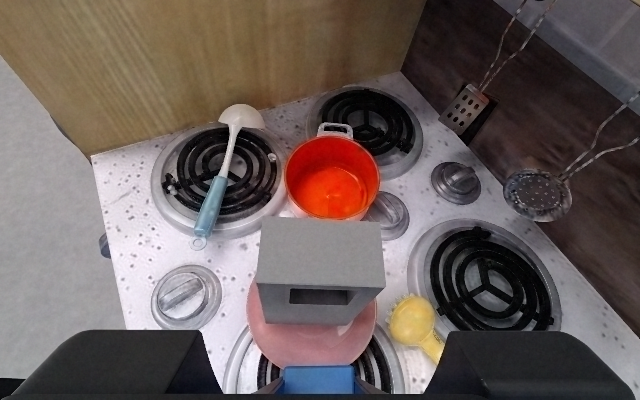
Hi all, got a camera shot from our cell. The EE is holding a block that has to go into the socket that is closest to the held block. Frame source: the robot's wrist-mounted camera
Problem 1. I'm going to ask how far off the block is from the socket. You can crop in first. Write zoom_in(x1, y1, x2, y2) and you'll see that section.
zoom_in(240, 240, 400, 400)
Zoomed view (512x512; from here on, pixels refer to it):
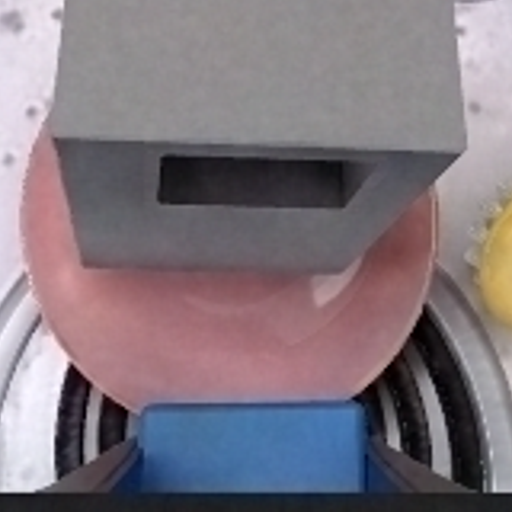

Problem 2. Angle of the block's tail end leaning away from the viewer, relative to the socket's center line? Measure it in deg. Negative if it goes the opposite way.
-9

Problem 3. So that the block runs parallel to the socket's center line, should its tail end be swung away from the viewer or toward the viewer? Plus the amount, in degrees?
away, 9°

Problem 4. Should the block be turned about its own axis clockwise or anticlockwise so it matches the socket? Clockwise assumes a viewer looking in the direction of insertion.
clockwise

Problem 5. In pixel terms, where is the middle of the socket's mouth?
(260, 184)

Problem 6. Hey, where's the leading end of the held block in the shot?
(261, 425)

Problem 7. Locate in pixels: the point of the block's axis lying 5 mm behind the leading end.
(261, 464)

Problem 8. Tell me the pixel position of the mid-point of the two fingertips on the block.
(245, 465)

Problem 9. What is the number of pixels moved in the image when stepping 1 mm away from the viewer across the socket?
1.5

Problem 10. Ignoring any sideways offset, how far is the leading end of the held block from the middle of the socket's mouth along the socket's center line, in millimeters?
35.0 mm

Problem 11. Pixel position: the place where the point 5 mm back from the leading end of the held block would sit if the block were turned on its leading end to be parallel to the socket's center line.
(261, 465)

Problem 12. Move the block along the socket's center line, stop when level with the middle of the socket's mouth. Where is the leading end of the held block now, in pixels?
(262, 179)

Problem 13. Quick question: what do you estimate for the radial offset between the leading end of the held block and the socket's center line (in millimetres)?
3.6 mm
